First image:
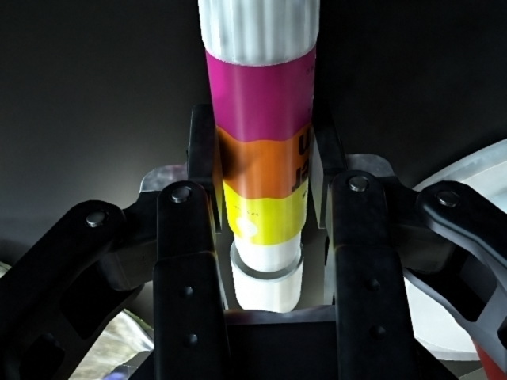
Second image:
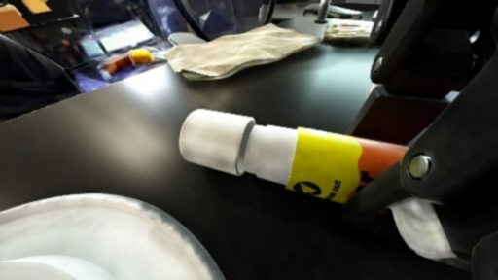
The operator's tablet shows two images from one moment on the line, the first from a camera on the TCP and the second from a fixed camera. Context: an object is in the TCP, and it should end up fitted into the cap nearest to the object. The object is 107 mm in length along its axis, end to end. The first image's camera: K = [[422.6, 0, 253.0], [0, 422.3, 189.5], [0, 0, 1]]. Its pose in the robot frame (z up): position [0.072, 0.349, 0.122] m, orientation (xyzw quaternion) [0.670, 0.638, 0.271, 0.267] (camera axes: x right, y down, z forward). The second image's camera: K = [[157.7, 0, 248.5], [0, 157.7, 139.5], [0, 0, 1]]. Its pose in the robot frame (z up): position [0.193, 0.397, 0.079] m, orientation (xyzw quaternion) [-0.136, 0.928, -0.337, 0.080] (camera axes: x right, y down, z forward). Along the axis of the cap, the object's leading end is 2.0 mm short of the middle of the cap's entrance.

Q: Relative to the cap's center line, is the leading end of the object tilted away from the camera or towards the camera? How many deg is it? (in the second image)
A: 1° towards
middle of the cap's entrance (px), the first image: (266, 251)
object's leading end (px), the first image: (268, 248)
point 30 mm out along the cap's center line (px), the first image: (265, 200)
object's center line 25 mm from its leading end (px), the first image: (266, 206)
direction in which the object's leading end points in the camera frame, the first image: [0.05, 0.72, 0.70]
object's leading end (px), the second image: (250, 148)
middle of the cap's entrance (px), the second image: (247, 146)
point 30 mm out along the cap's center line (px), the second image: (308, 160)
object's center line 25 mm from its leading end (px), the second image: (301, 159)
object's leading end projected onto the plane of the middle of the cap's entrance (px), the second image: (247, 147)
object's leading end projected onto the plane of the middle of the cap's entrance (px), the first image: (268, 251)
